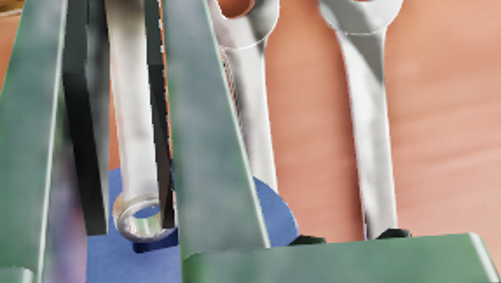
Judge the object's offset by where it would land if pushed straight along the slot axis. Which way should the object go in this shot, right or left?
It should go right.

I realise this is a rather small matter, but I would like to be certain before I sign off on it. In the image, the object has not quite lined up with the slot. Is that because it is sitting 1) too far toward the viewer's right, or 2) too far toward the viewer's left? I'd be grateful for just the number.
2

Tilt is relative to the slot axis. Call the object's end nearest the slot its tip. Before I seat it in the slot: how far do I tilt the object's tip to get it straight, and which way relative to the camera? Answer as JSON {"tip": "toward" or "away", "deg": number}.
{"tip": "toward", "deg": 7}

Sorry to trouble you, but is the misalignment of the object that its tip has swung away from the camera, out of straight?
Yes
